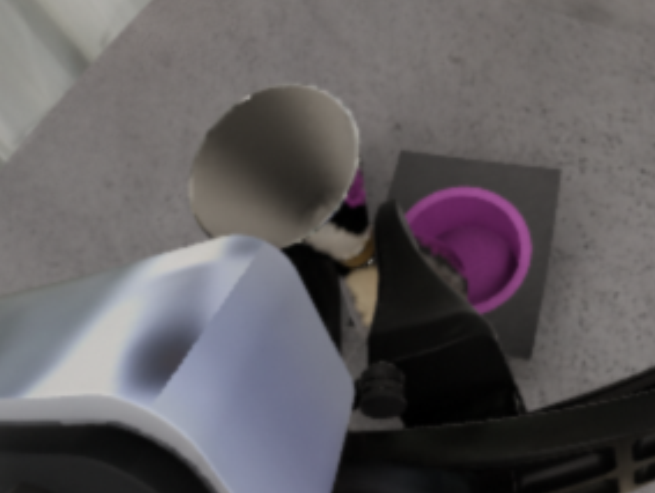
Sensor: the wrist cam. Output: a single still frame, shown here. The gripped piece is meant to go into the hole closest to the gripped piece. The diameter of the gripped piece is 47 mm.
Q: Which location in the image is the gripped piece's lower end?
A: [406, 291]
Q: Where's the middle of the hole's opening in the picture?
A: [460, 249]
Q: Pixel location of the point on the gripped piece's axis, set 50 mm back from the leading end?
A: [363, 253]
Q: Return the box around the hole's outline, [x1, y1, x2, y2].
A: [400, 196, 520, 307]
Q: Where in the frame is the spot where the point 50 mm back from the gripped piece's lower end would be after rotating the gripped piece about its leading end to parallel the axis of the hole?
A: [382, 246]
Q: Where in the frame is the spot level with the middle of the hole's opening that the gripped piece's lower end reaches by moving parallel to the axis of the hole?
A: [415, 308]
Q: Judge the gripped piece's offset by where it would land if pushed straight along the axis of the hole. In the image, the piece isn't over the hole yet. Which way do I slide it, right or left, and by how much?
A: Right, 26 mm
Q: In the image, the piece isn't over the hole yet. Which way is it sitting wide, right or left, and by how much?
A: Left, 26 mm
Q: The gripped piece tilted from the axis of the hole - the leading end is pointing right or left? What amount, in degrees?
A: right, 7 deg
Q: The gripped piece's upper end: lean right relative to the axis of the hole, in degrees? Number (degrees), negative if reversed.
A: -7
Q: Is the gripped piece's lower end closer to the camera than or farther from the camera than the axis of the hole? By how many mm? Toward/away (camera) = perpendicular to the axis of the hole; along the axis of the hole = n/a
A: closer, 19 mm
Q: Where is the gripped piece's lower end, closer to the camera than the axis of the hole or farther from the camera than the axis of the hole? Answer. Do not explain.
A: closer
